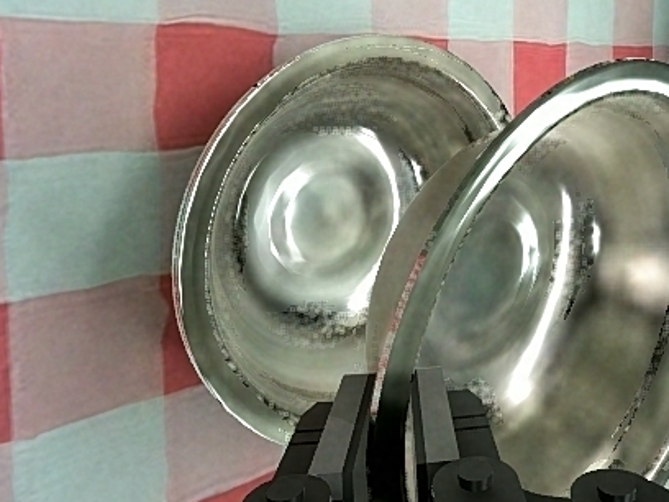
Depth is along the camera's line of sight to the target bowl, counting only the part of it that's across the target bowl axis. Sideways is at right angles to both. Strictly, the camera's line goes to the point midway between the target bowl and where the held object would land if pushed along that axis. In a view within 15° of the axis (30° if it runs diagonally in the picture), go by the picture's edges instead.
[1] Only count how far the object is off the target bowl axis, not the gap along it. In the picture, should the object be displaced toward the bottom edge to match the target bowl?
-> No
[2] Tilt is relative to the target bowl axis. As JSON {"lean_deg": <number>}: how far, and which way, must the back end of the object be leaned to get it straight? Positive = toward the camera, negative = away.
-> {"lean_deg": 5}
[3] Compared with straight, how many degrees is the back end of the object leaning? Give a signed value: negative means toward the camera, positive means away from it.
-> +5°
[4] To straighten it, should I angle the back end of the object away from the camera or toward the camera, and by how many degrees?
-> Toward the camera, 5 degrees
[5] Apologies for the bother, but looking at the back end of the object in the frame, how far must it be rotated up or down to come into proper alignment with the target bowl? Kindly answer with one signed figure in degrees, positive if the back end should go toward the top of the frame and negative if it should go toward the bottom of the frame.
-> +6°
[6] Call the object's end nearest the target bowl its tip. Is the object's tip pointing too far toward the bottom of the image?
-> No
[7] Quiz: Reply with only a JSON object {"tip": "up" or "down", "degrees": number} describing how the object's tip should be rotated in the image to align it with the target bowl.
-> {"tip": "down", "degrees": 6}
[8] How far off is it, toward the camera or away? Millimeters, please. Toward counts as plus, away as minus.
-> -6 mm
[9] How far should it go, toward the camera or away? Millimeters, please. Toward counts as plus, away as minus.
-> +6 mm
